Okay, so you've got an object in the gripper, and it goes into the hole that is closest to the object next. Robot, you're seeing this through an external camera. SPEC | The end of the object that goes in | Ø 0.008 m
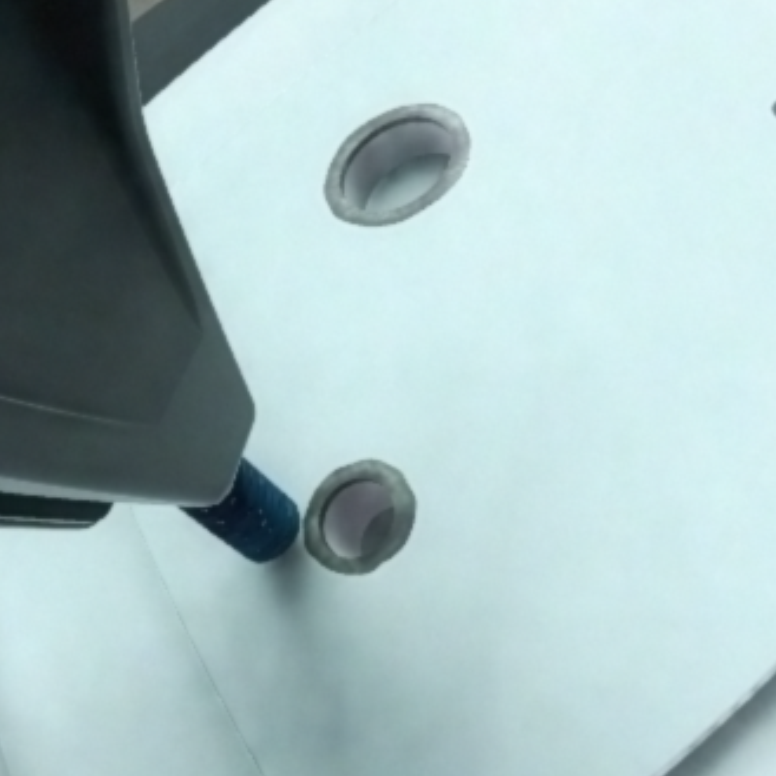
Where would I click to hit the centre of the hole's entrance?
(355, 517)
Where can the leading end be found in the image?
(270, 530)
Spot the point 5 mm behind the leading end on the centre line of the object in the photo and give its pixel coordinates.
(244, 509)
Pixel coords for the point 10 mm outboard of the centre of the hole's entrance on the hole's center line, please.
(307, 487)
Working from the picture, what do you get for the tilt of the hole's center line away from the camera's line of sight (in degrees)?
33 deg
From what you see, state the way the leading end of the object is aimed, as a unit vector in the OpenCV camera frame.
[0.41, 0.68, 0.60]
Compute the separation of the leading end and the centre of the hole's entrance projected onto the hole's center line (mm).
3.1 mm
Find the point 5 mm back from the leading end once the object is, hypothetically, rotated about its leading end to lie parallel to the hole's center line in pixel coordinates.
(243, 515)
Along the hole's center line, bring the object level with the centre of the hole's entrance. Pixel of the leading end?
(286, 538)
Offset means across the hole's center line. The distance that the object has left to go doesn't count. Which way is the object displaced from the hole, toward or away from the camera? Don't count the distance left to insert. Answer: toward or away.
away
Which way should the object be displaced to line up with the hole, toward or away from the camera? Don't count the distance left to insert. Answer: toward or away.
toward
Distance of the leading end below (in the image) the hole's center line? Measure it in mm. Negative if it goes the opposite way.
+5.7
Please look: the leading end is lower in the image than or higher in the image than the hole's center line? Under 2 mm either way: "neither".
Lower
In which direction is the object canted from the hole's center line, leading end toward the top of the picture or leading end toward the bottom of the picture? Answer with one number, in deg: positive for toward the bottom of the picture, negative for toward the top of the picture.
+7
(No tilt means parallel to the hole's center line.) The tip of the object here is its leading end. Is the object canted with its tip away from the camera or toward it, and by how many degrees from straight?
Tip toward the camera, 5°
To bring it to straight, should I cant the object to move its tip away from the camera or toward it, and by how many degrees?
Tip away from the camera, 5°
